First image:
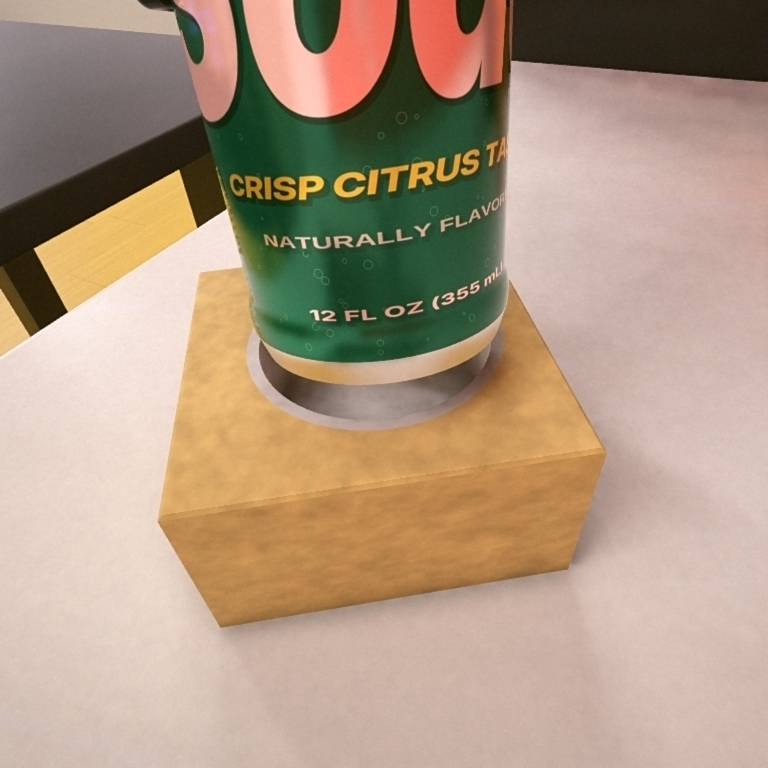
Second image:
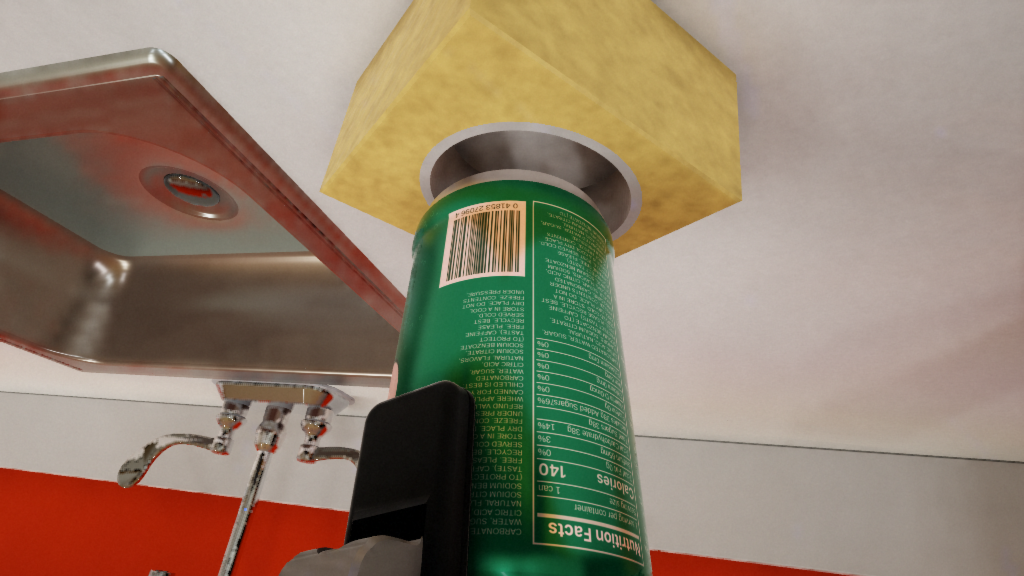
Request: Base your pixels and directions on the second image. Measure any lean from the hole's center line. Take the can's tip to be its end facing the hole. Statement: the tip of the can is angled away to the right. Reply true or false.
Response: false
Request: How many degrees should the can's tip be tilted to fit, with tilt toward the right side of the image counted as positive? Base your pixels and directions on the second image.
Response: 5°
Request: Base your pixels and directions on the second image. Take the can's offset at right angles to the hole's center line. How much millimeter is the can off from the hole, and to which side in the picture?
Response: 3 mm to the left
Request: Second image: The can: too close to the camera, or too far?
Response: Too far
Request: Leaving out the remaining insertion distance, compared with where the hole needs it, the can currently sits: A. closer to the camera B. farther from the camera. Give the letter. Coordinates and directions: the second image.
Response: B
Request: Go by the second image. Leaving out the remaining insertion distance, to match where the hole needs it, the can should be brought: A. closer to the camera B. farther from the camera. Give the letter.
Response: A
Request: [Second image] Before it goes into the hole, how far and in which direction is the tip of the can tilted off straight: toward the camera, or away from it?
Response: 11° away from the camera
